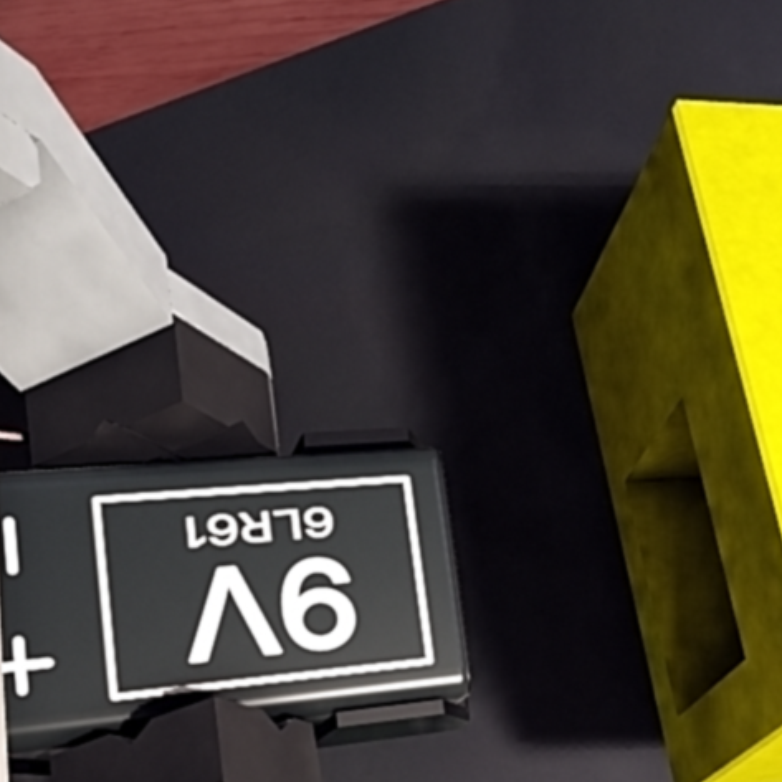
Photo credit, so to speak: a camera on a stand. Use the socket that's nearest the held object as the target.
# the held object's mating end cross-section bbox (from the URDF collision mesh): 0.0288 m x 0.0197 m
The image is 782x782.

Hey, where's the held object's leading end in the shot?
x=455, y=585
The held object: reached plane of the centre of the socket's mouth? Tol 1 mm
no
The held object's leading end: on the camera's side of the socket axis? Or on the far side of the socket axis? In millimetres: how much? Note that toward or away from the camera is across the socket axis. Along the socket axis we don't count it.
camera's side, 0.3 mm
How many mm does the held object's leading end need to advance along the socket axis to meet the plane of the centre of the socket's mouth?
26.0 mm
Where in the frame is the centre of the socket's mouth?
x=679, y=562
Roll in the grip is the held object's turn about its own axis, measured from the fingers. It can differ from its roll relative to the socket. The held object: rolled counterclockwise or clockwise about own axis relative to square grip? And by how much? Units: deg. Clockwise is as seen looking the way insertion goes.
clockwise, 11°
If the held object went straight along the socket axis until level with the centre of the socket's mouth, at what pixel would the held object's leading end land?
x=681, y=565
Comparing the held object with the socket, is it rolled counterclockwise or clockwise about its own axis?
clockwise
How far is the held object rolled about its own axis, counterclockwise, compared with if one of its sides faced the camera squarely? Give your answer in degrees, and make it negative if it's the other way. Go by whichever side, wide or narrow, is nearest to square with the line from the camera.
11
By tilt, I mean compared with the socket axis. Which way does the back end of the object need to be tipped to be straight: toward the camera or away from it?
The back end needs to be tipped toward the camera.
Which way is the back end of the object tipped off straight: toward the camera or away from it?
The back end is tipped away from the camera.
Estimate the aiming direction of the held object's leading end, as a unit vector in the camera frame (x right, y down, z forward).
[0.93, -0.09, 0.35]
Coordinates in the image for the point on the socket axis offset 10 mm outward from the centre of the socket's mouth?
x=596, y=569
